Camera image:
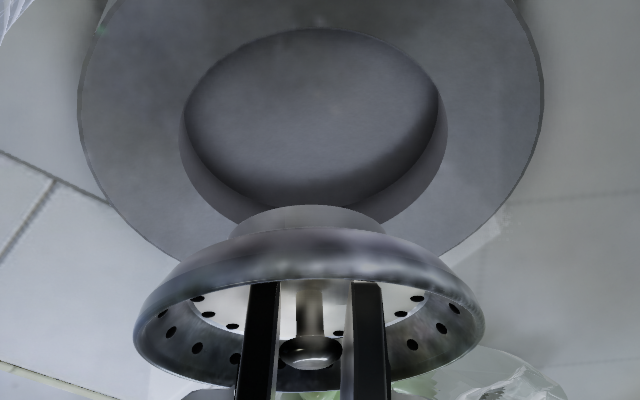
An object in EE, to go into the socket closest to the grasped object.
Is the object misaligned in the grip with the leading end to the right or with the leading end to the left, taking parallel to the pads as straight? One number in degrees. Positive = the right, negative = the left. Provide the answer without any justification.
-4.0
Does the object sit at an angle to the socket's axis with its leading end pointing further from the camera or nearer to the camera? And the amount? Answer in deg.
Nearer, 15.5 degrees
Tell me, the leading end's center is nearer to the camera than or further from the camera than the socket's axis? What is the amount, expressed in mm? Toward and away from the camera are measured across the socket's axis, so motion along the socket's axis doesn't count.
Further, 8.3 mm
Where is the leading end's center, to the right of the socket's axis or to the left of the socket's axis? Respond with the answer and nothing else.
Left
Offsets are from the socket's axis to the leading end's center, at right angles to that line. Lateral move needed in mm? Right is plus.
3.3 mm
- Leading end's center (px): (307, 244)
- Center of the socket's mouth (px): (314, 149)
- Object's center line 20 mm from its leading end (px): (309, 320)
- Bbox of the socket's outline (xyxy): [178, 27, 447, 240]
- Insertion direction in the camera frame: [-0.05, -0.68, 0.73]
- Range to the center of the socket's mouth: 17.5 cm
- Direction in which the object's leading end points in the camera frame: [-0.04, -0.85, 0.52]
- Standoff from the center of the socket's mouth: 27.5 mm
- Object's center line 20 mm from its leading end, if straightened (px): (310, 309)
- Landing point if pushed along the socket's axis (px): (303, 172)
